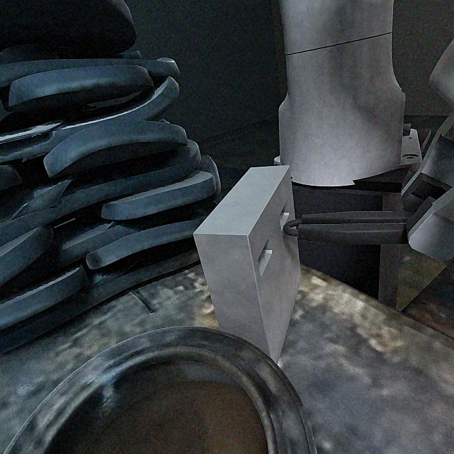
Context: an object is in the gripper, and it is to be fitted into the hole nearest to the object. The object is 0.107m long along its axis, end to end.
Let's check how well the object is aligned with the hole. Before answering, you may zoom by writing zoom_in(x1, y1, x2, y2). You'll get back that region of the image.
zoom_in(270, 150, 440, 320)
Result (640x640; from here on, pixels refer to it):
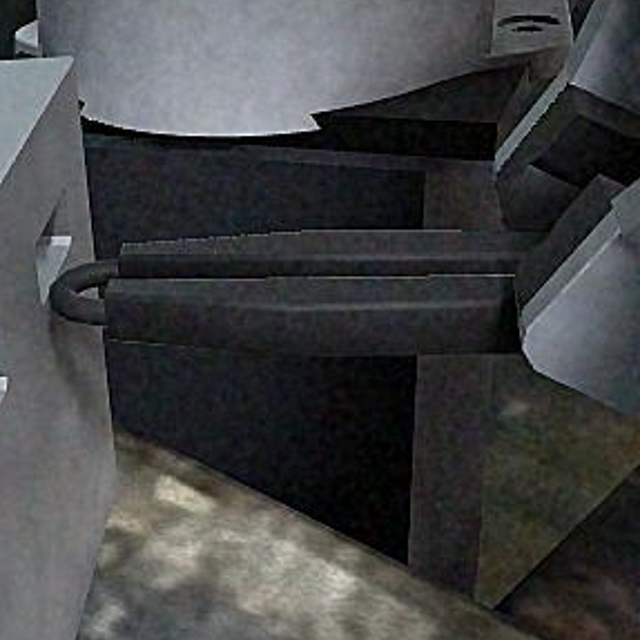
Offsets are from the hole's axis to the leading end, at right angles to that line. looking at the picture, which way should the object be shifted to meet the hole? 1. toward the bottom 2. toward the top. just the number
2
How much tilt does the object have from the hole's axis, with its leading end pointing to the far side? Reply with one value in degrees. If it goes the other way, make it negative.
1
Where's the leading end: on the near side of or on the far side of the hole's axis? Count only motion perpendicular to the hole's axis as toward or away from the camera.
near side
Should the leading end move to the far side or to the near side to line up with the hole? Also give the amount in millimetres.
7.4 mm to the far side
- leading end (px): [48, 291]
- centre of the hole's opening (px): [54, 245]
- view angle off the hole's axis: 76°
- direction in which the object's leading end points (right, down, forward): [-0.91, 0.00, 0.42]
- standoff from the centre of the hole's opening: 1.1 mm
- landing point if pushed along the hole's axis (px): [41, 291]
